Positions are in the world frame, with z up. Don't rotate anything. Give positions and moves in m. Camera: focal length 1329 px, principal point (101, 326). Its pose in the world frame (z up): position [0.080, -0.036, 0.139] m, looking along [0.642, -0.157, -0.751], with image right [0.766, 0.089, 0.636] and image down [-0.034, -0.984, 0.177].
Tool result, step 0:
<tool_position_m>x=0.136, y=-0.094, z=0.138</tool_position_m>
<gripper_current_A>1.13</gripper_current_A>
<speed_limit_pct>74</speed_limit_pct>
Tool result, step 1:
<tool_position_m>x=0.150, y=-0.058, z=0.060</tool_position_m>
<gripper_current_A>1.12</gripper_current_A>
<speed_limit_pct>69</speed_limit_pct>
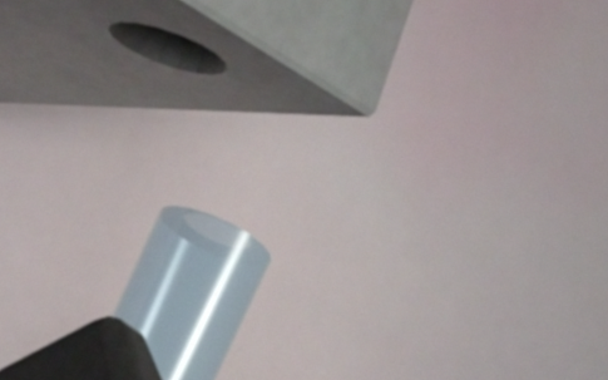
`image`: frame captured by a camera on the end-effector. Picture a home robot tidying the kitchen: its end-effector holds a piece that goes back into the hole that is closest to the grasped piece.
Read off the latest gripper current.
1.12 A

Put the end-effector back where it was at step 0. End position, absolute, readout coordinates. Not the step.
x=0.136, y=-0.094, z=0.138

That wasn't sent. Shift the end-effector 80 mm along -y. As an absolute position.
x=0.150, y=-0.138, z=0.060
